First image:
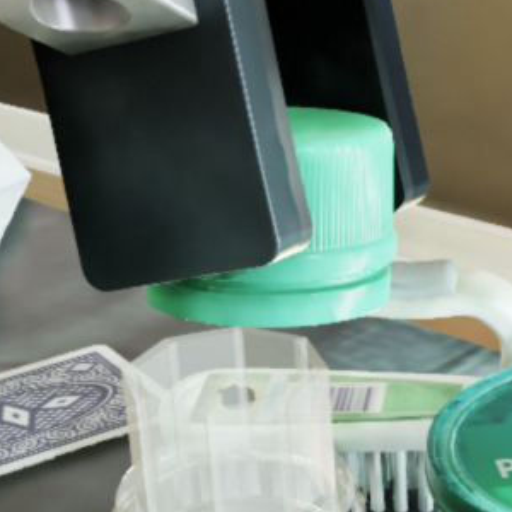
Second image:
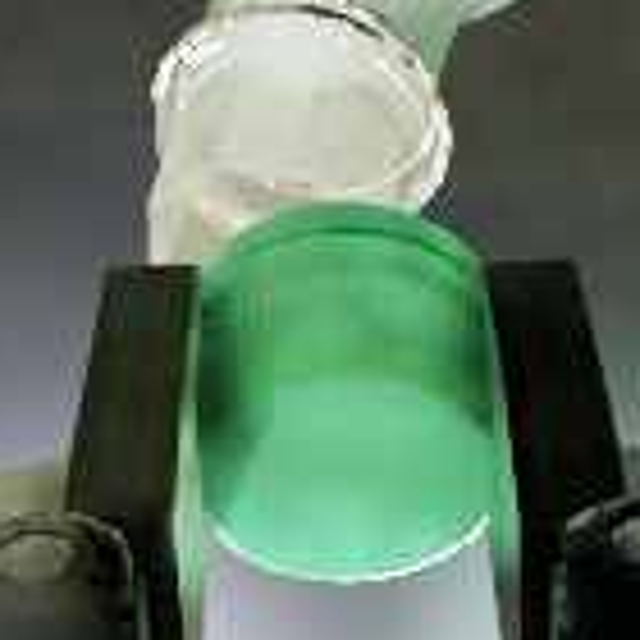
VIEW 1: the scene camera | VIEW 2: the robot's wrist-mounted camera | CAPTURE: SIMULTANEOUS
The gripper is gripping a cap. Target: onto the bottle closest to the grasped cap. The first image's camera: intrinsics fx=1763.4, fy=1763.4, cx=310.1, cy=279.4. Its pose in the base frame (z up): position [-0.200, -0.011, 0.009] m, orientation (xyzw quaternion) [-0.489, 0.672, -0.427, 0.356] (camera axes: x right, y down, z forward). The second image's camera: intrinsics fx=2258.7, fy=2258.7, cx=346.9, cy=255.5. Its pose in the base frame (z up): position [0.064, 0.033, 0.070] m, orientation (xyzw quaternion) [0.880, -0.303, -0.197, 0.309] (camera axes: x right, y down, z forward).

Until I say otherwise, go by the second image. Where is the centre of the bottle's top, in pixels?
[264, 253]

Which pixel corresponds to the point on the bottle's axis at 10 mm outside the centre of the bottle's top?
[241, 335]

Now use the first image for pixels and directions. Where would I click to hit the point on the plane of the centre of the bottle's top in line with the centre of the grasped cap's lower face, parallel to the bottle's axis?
[271, 340]

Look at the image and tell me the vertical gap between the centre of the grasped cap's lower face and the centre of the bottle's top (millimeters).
4.9 mm

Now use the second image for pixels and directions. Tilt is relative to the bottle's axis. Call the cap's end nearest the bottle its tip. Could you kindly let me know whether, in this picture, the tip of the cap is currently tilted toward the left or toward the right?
The tip is tilted toward the left.

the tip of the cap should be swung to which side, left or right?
right

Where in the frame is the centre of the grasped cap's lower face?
[343, 317]

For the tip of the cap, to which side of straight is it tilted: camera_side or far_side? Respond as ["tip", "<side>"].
["tip", "far_side"]

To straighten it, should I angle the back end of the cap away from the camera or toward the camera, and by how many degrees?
Away from the camera, 3 degrees

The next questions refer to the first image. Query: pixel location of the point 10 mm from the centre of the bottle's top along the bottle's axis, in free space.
[215, 277]

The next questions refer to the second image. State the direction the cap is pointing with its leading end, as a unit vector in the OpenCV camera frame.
[-0.01, -0.66, 0.75]

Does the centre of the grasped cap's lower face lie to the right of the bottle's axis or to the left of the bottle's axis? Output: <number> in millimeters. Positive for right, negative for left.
+7.6

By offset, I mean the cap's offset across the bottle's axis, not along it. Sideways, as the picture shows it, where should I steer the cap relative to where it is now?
Further left

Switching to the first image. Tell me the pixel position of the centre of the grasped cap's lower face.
[268, 297]

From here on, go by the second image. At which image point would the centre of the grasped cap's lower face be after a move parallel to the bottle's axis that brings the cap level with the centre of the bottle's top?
[352, 276]

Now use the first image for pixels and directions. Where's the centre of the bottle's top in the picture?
[224, 368]

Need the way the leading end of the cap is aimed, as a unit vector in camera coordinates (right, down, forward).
[0.00, 0.97, 0.23]

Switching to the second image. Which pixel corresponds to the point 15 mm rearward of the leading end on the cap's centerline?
[345, 450]

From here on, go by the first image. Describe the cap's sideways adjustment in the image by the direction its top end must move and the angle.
Left, 4°

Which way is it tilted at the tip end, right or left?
left

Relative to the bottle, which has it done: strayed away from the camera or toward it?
away

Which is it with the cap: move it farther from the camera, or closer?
Move it closer to the camera, 5.7 mm.

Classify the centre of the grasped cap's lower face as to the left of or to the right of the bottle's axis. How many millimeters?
Right, 5.1 mm

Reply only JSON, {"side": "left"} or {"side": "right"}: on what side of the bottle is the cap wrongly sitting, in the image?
{"side": "right"}
